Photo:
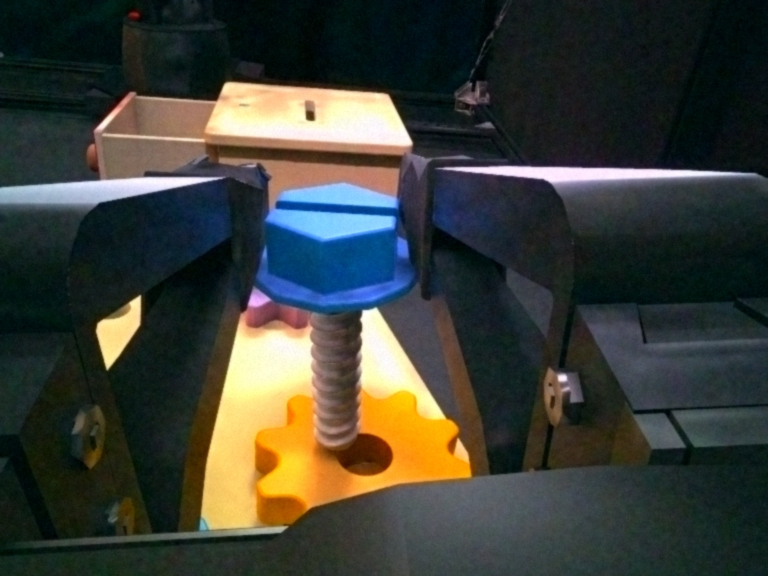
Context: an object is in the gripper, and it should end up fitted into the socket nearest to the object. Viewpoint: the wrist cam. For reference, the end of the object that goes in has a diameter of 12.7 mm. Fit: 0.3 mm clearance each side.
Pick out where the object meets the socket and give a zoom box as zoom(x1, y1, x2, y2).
zoom(200, 230, 490, 520)
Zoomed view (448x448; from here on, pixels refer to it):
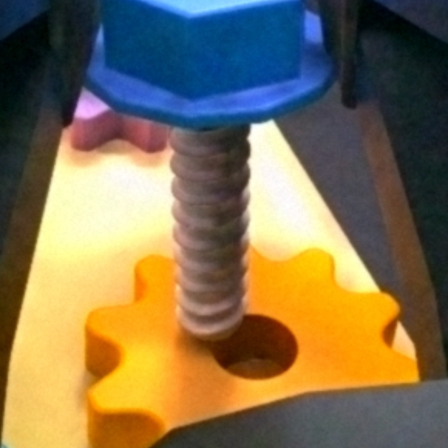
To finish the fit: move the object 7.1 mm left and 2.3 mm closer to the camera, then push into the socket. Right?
No. That move goes the wrong way. Swing the object's top 4.1 deg right, pivoting on its lower end. Shift the object 7.1 mm right and 2.3 mm closer to the camera. Then push it straight in.
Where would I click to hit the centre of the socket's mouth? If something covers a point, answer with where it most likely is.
(254, 345)
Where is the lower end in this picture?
(211, 315)
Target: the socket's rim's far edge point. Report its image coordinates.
(256, 314)
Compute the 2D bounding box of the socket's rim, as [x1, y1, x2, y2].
[211, 314, 297, 379]
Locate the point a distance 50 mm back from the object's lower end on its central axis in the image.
(208, 31)
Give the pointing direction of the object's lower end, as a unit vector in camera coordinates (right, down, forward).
[-0.03, 0.86, 0.51]
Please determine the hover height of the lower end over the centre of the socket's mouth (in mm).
3.2 mm
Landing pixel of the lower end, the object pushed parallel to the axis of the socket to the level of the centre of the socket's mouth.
(210, 330)
